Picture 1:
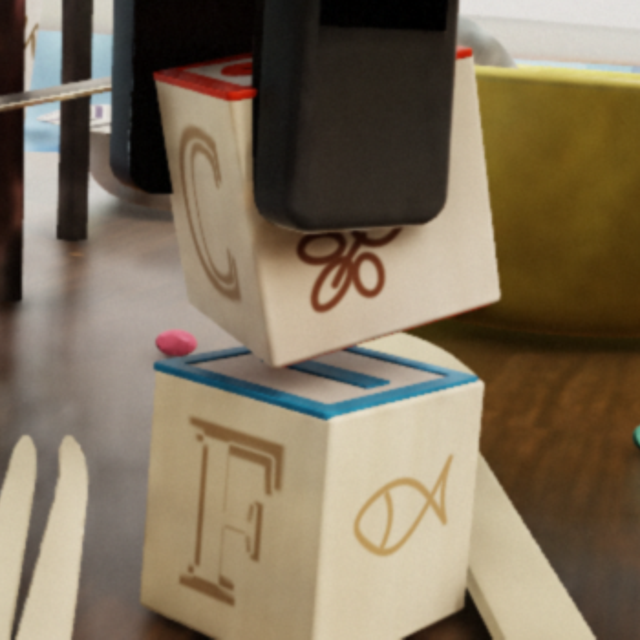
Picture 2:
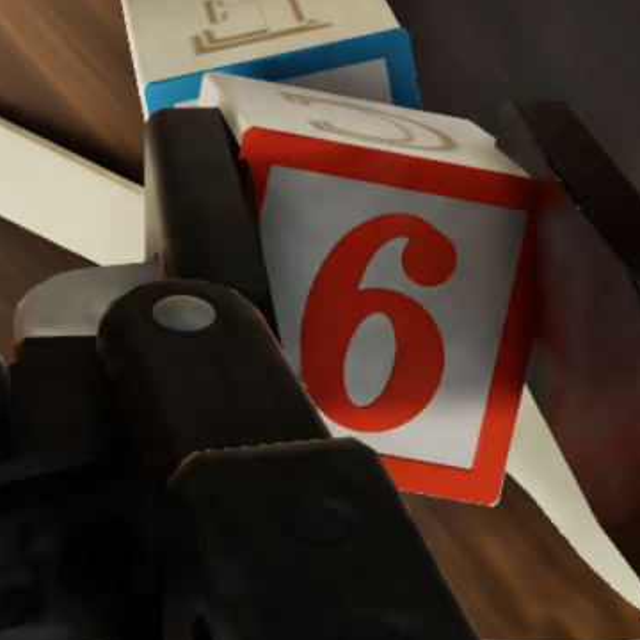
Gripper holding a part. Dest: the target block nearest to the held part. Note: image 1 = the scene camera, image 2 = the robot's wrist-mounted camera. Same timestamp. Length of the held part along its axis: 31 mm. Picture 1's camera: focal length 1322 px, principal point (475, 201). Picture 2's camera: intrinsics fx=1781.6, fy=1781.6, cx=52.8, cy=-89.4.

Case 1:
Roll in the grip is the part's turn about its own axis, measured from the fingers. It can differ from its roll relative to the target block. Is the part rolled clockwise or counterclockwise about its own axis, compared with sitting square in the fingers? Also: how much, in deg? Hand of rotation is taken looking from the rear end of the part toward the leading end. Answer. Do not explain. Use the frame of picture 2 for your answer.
Clockwise, 11°
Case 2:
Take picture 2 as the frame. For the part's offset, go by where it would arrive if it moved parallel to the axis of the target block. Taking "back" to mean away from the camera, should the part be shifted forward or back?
forward
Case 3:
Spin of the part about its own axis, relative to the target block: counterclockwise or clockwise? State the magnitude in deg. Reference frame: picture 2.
Clockwise, 24°
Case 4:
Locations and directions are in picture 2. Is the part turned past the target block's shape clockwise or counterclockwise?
clockwise
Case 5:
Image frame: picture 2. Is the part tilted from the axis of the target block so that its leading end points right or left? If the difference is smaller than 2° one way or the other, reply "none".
Left
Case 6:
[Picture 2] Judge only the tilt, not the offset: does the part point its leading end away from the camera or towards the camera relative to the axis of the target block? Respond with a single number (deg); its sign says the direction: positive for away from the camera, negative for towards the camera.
13
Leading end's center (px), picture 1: (340, 304)
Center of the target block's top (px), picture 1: (321, 368)
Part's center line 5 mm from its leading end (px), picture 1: (335, 265)
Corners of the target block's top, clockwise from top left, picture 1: (149, 360), (310, 330), (486, 374), (335, 415)
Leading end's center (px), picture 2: (310, 231)
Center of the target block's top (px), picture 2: (295, 176)
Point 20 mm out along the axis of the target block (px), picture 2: (326, 269)
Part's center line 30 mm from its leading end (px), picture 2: (366, 318)
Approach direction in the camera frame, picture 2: [-0.02, -0.31, 0.95]
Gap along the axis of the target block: 7.6 mm
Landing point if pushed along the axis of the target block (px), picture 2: (298, 197)
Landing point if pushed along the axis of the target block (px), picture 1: (336, 364)
